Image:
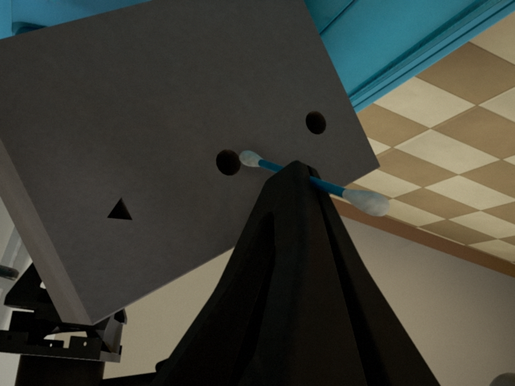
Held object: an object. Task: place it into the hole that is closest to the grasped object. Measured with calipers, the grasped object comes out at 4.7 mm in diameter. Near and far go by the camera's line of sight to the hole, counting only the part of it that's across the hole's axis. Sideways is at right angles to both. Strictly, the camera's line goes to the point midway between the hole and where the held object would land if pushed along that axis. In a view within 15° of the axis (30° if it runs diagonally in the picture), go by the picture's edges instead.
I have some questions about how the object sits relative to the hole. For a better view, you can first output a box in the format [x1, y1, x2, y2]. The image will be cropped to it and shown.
[200, 90, 300, 190]
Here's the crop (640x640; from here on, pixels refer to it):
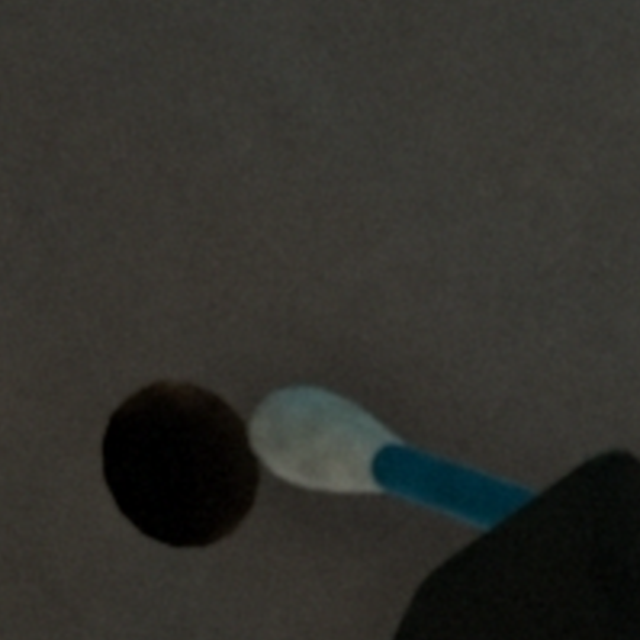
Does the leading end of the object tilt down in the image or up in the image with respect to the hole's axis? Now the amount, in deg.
Up, 17 degrees
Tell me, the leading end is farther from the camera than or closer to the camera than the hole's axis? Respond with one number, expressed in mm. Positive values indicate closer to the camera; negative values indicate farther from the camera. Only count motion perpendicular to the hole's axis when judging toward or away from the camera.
-0.2
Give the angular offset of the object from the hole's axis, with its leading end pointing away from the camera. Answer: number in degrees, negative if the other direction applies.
14
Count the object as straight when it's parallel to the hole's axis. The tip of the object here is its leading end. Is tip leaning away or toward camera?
away
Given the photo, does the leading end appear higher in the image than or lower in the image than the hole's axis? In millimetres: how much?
Lower, 0.5 mm
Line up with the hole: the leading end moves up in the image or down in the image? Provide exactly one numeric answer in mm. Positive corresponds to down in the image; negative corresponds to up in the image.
-0.5
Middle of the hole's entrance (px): [181, 463]
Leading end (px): [276, 424]
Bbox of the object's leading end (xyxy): [239, 385, 313, 463]
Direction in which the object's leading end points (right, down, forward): [-0.40, -0.20, 0.90]
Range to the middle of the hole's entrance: 19.1 cm
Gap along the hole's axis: 10.5 mm
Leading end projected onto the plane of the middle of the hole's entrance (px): [188, 471]
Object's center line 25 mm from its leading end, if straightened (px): [525, 291]
